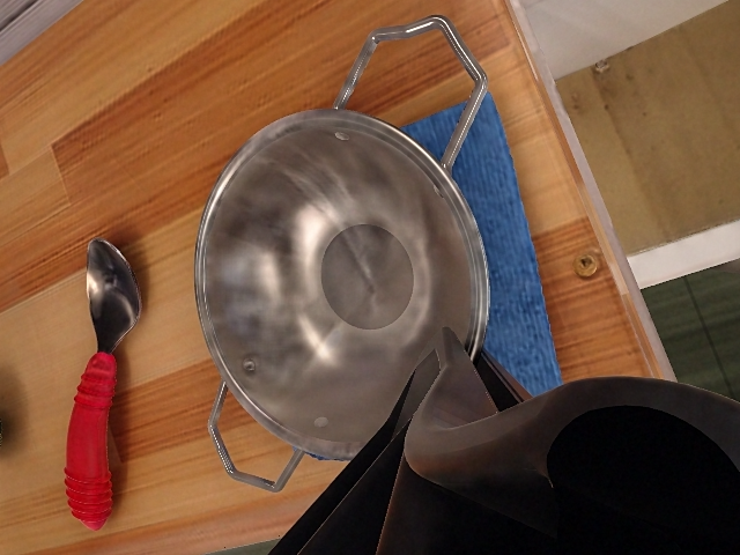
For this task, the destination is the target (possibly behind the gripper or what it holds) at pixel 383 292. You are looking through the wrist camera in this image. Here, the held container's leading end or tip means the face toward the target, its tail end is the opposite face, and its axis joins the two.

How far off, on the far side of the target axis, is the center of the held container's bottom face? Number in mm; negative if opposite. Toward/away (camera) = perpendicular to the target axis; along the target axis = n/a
+1
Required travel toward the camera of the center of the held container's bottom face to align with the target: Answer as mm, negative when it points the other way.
+1
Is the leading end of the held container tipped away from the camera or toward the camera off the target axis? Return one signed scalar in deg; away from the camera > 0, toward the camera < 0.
-9.3
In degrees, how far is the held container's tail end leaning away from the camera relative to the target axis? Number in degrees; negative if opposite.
+9.3
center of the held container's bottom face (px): [365, 277]
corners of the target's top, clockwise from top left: [225, 187], [494, 88], [580, 425], [292, 459]
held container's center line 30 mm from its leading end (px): [313, 289]
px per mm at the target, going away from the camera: 2.7
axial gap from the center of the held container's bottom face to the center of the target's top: 10 mm
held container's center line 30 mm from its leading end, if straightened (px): [327, 284]
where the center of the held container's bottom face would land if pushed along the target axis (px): [375, 275]
